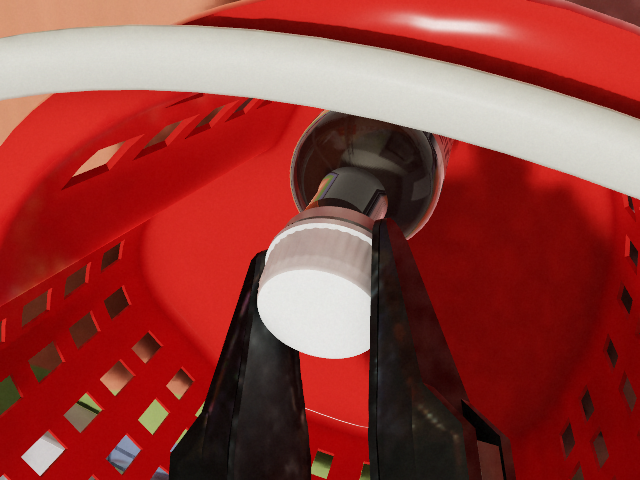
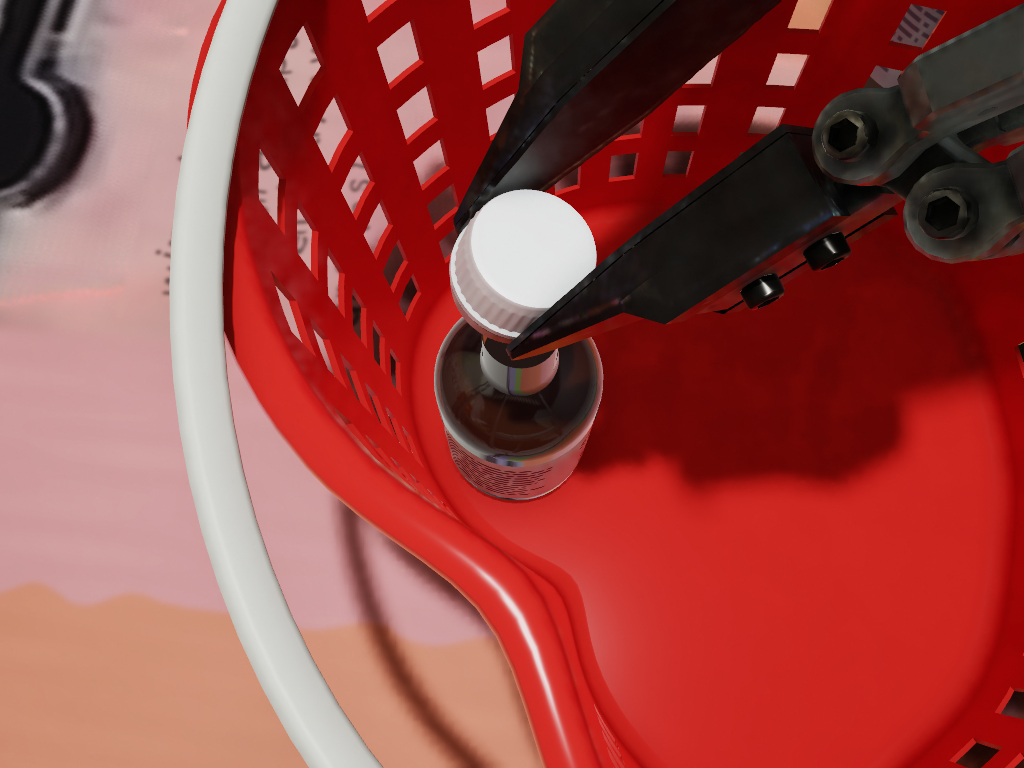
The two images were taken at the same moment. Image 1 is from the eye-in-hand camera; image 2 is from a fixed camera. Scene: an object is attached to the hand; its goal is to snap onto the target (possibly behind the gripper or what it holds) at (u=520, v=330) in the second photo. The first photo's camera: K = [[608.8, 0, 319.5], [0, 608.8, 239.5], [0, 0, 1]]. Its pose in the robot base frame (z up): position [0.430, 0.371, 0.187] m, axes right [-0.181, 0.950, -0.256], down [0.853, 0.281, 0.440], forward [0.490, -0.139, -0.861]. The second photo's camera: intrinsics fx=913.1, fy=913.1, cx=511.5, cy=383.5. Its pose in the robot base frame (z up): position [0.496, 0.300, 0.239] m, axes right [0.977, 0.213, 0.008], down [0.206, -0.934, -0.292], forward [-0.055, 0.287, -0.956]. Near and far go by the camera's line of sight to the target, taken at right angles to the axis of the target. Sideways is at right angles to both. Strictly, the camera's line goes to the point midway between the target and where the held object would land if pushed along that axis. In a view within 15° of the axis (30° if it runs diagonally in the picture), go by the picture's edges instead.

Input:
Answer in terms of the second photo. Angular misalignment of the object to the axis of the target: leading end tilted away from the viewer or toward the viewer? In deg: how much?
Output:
Toward, 1°
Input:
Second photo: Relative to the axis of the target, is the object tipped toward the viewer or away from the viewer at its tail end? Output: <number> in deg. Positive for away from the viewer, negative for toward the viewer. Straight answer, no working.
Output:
1
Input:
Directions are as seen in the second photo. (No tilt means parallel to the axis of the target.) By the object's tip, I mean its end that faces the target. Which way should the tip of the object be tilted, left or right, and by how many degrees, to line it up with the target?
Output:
Right, 14 degrees
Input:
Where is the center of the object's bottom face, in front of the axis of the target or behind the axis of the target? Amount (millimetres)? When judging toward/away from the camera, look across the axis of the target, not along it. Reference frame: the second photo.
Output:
Behind, 3.5 mm
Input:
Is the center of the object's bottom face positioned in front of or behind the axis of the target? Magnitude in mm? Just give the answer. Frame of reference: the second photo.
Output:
Behind, 3.5 mm
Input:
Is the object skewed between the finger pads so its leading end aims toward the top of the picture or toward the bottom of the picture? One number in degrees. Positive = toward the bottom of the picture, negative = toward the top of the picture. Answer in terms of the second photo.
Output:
-1
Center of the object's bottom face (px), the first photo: (338, 253)
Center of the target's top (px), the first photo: (334, 232)
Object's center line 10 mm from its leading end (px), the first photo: (325, 293)
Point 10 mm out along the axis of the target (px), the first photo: (321, 256)
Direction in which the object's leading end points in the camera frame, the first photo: [0.23, -0.64, 0.73]
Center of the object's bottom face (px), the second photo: (511, 286)
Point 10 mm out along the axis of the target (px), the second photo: (521, 309)
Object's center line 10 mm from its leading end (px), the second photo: (526, 261)
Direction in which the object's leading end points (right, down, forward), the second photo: [-0.24, 0.30, 0.92]
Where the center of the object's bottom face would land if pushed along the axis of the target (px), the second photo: (510, 311)
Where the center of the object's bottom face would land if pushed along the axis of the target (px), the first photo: (352, 225)
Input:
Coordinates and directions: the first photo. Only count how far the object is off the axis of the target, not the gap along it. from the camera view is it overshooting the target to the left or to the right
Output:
to the right
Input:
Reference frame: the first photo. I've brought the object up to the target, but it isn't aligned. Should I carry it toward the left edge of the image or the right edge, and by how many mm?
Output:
The left edge, 2.5 mm
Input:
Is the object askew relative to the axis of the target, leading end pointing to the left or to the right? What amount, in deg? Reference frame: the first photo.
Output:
Left, 7°
